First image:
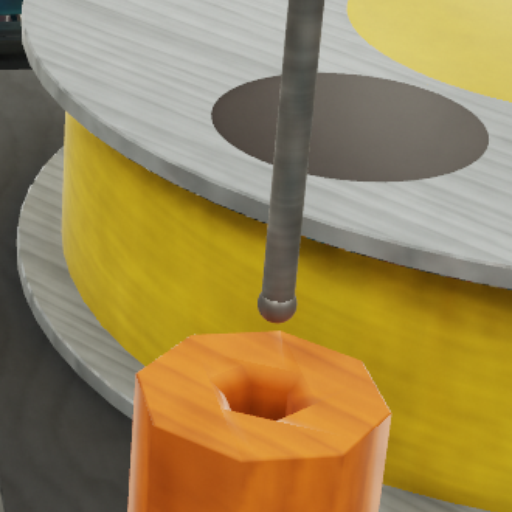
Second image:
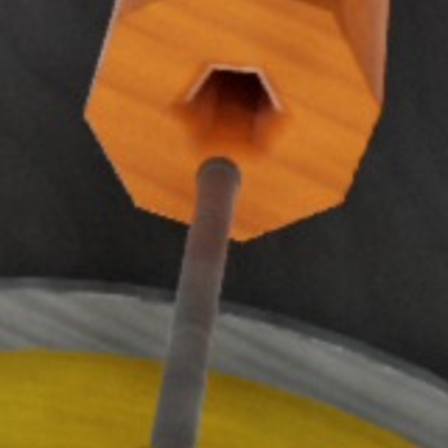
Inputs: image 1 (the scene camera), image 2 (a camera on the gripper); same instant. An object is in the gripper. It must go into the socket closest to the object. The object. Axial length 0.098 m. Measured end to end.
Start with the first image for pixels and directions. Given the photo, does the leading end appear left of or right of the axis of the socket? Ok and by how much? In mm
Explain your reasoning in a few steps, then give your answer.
Leading end at x=275, y=321, socket at x=262, y=390
Gap along the axis ≈ 6.6 mm
Pushed straight in, it lands at x=269, y=383
Its miss has a component of 6.1 px right
Scale that way ≈ 10.9 px/mm
Offset = 6.1 / 10.9 = 0.6 mm
=> right, 0.6 mm
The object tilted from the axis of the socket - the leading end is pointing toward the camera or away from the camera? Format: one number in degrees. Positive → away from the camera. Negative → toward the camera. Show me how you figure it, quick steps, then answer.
If it were straight, the object would be seen about 61° from end-on
It's seen about 61° from end-on
Its tail end leans 61 - 61 = 0°
=> 0
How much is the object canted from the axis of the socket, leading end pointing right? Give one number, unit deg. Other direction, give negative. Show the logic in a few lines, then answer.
Leading end at x=275, y=321
20 mm back along its center line: x=295, y=116
If it were straight, that would be at x=295, y=117
The difference has a component of 0.2 px left
At about 11.73 px/mm, that's 0.2 / 11.73 = 0.0 mm
Its tail end leans asin(0.0 / 20) = 0° that way
=> 0
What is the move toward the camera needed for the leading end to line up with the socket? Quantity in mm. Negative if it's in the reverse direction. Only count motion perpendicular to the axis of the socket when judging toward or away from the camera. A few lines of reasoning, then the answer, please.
The first image: leading end at x=275, y=321, socket at x=262, y=390
The second image: leading end at x=220, y=168, socket at x=231, y=112
Let g be the gap along the axis, d the offset away from the first image's camera, and s the offset to the right in the first image
s ≈ 0.6 mm
In the first image it looks 6.4 mm out along the axis: 0.86 g + 0.52 d = 6.4
In the second image it looks 4.4 mm out along the axis: 0.46 g + 0.84 d + 0.29 s = 4.4
Solving: g = 6.6 mm, d = 1.4 mm
=> +1.4
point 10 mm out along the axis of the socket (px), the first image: x=271, y=295
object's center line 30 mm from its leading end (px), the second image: x=183, y=379
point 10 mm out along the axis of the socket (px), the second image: x=220, y=172
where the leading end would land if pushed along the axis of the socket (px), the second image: x=227, y=129
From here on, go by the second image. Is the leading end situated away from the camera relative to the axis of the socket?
yes
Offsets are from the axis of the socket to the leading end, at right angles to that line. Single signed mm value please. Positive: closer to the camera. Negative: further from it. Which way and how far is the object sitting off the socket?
-1.5
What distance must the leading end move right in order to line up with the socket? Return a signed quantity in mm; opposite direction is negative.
+0.1
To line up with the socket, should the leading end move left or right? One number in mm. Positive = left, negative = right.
-0.1
